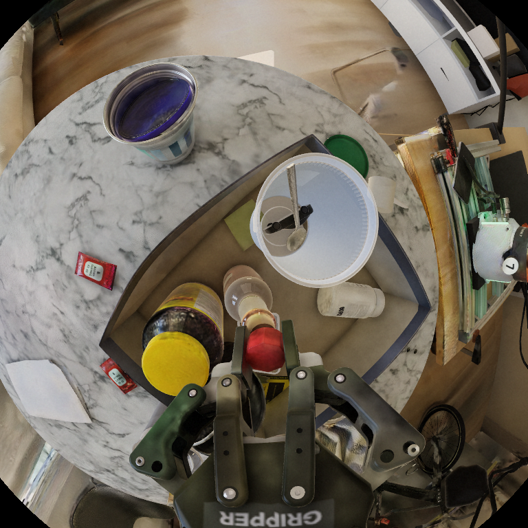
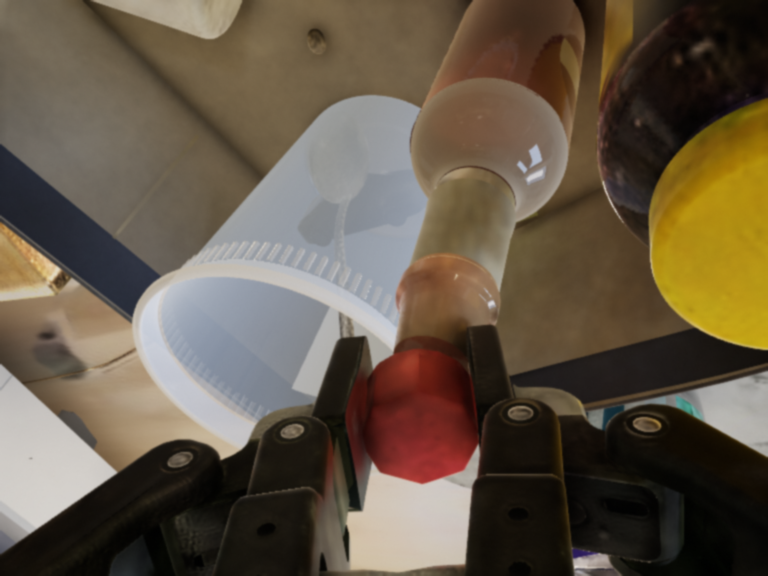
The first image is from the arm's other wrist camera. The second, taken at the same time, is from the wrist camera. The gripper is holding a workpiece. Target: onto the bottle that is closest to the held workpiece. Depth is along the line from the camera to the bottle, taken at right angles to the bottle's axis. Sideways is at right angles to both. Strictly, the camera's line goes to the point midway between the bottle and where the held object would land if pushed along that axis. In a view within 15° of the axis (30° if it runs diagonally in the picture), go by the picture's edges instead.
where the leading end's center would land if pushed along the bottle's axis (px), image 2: (428, 361)
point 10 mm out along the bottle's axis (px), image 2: (421, 397)
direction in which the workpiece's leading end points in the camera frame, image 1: [0.03, -0.38, 0.93]
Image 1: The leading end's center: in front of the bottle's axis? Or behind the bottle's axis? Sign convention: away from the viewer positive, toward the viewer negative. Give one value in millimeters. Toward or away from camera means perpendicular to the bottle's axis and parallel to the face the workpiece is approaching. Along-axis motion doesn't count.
0.5
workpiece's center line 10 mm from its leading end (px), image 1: (266, 353)
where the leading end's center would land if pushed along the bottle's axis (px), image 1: (263, 336)
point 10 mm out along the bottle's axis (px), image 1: (265, 342)
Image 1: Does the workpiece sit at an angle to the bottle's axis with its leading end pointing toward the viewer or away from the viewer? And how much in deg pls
toward, 10 degrees
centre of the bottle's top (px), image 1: (263, 335)
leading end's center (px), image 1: (266, 342)
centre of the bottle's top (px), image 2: (431, 362)
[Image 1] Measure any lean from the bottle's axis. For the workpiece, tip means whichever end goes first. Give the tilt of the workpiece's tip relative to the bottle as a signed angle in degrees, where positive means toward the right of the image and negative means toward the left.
+16°
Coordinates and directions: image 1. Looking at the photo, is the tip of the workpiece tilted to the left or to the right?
To the right.
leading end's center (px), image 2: (419, 394)
